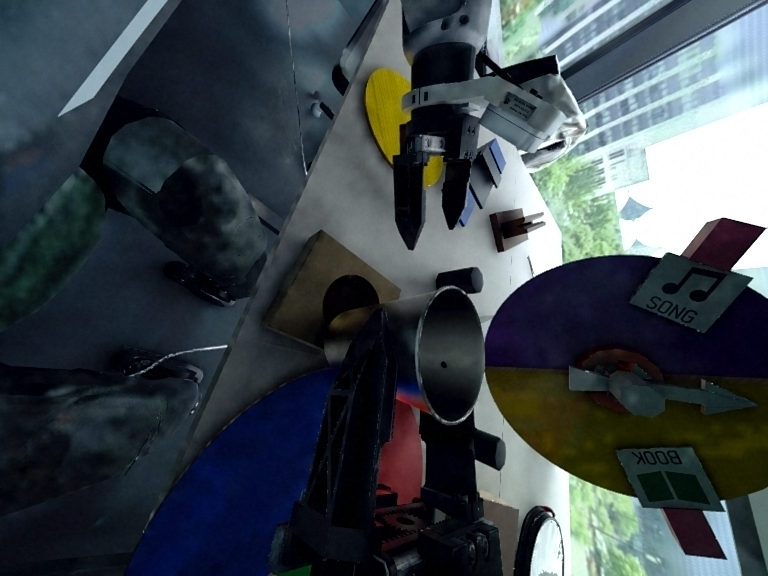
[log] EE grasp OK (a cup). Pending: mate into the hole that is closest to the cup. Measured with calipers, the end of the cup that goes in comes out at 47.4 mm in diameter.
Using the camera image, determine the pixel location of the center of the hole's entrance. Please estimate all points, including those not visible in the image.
(354, 308)
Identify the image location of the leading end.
(351, 341)
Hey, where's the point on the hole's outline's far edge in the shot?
(380, 310)
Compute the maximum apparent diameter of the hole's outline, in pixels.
68
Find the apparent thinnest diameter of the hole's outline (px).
57
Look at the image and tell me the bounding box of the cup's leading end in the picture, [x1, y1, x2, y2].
[323, 310, 374, 374]
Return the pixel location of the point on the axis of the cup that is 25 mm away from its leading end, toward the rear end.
(374, 343)
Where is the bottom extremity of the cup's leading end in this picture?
(349, 374)
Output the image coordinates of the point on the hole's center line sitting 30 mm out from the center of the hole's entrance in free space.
(379, 306)
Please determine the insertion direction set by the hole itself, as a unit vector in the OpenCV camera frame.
[-0.65, 0.10, 0.75]
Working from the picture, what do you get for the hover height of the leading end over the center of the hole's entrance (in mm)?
2.9
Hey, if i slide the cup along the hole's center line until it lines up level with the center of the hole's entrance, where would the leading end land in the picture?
(349, 341)
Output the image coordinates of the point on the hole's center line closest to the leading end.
(356, 307)
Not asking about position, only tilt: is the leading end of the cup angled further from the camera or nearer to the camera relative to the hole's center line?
Nearer
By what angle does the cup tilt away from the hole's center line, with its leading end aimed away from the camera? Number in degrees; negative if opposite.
-4
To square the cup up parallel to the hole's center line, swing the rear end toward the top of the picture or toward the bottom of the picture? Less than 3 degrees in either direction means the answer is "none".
none
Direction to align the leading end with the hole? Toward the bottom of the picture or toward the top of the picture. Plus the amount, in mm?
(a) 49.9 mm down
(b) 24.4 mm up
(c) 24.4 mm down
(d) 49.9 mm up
b
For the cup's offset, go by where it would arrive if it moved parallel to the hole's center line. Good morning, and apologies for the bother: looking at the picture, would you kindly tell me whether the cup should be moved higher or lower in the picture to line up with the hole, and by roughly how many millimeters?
Higher, by 24.4 mm
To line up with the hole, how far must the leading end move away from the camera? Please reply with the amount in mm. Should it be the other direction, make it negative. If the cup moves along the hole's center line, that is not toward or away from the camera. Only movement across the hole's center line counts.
+2.8
